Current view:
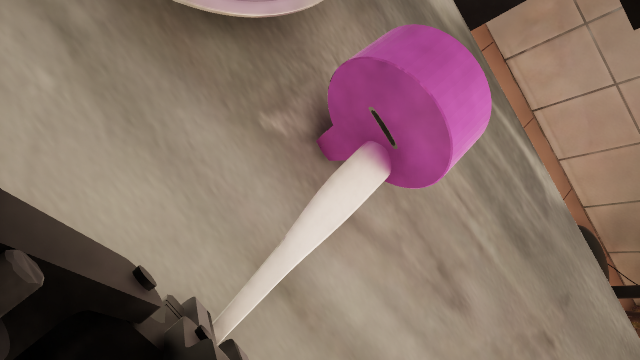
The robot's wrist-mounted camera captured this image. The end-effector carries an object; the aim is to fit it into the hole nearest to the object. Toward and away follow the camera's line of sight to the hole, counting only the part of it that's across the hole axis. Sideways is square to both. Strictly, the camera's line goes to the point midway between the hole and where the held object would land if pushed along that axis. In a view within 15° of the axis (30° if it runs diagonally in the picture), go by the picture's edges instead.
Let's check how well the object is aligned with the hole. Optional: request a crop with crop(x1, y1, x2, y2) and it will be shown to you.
crop(290, 80, 460, 250)
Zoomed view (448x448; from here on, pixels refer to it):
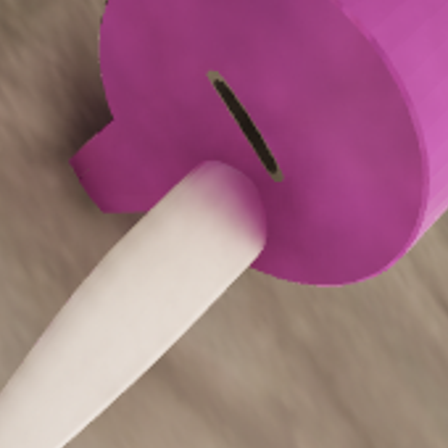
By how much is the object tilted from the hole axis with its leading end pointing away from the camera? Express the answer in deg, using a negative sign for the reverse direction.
+1.1
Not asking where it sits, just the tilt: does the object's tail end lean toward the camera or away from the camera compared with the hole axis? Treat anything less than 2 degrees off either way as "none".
none
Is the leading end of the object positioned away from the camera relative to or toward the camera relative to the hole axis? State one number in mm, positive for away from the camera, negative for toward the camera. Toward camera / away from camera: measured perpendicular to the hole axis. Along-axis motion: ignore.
-0.2
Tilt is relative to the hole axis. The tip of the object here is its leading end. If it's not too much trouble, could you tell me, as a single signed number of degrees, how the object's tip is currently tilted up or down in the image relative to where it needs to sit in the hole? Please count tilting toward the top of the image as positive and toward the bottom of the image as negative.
+3.8°
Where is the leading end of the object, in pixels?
[251, 184]
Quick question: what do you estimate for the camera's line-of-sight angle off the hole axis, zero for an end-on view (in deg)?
49.9 degrees
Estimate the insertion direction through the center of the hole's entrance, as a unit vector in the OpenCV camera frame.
[0.66, -0.57, 0.50]
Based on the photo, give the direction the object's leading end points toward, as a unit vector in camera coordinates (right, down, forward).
[0.60, -0.61, 0.52]
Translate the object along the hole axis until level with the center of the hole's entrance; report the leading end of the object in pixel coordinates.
[278, 159]
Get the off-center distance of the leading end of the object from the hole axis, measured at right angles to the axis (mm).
7.1 mm
